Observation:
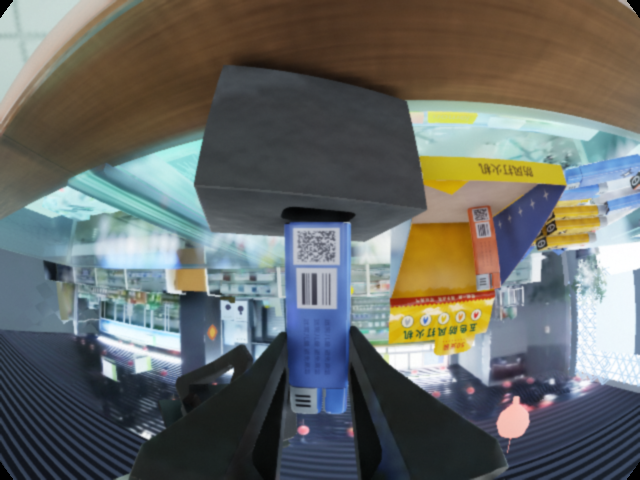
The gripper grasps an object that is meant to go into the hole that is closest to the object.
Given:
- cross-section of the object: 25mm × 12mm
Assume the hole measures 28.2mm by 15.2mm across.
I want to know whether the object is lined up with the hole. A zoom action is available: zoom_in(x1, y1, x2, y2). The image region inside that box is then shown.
zoom_in(80, 100, 460, 480)
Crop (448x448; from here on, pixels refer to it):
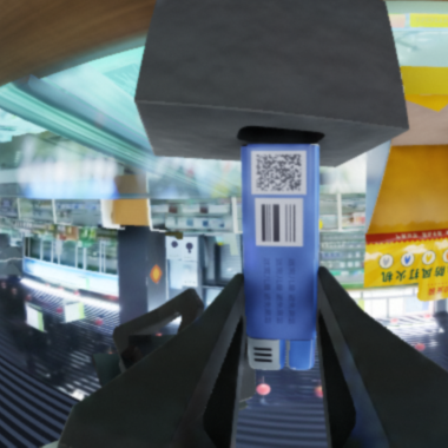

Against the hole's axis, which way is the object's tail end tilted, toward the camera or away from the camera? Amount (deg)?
Away, 15 degrees

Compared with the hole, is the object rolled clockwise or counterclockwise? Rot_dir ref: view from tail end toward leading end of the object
Counterclockwise
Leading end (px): [280, 144]
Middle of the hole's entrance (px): [280, 136]
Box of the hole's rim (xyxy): [234, 124, 329, 146]
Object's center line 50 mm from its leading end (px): [281, 290]
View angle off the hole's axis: 71 degrees
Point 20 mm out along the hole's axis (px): [280, 197]
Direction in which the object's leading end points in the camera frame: [-0.01, -1.00, -0.02]
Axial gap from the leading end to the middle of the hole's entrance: 2.8 mm
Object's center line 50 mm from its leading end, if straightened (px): [281, 302]
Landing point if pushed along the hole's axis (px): [280, 136]
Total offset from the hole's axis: 0.1 mm
